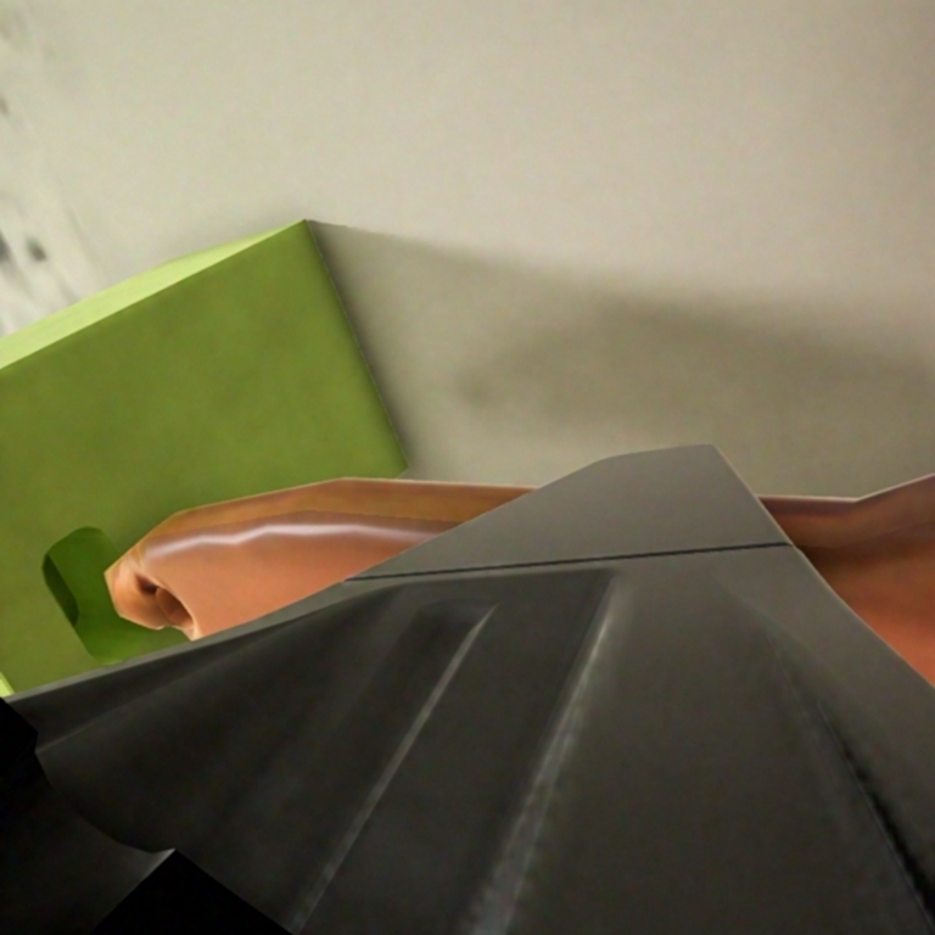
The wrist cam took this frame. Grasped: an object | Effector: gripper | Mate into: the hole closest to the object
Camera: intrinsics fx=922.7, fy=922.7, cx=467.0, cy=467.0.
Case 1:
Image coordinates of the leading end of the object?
[118, 576]
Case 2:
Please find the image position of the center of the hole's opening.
[99, 596]
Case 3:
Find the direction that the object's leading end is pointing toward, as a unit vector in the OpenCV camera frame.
[-0.79, 0.03, 0.61]
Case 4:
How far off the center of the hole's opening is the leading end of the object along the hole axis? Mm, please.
9.0 mm
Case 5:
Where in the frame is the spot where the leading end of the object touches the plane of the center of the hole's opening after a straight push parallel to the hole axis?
[88, 574]
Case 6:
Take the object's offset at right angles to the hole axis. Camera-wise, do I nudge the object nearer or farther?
farther
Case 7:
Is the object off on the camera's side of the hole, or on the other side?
the camera's side
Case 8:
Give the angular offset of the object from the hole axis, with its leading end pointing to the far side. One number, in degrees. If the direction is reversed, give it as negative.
-1
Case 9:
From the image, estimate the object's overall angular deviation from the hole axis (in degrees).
1 degree
